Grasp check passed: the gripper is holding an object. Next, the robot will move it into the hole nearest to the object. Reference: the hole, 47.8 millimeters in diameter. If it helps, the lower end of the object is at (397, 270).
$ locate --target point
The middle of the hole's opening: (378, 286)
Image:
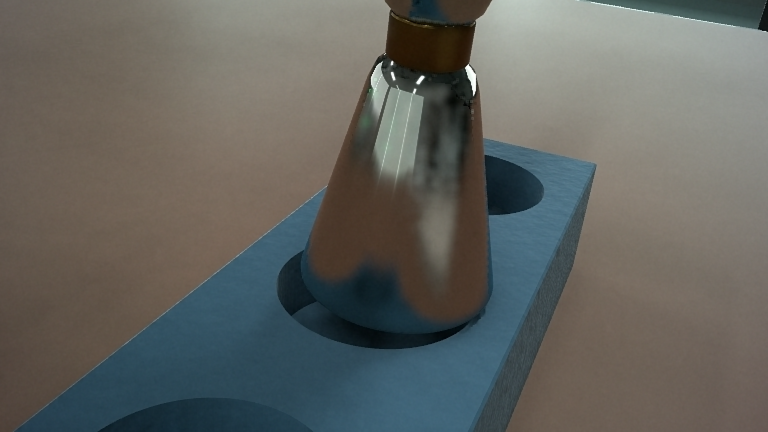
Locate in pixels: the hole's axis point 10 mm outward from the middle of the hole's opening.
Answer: (381, 249)
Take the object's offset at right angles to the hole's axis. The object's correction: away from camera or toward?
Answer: Toward the camera.
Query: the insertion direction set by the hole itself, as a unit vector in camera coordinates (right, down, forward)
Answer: [-0.09, 0.88, 0.46]
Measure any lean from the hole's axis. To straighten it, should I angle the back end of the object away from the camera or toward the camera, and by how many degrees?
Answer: Away from the camera, 4 degrees
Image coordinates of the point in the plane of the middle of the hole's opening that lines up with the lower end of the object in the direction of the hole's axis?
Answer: (395, 283)
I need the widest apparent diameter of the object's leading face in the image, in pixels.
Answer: 193 px
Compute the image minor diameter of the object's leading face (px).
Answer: 111 px
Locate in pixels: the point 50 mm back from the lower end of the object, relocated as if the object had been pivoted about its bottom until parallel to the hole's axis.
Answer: (419, 64)
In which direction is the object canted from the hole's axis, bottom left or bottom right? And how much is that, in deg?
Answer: Left, 1 degree
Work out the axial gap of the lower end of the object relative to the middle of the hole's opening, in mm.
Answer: 4 mm
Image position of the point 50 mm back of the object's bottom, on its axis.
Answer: (425, 69)
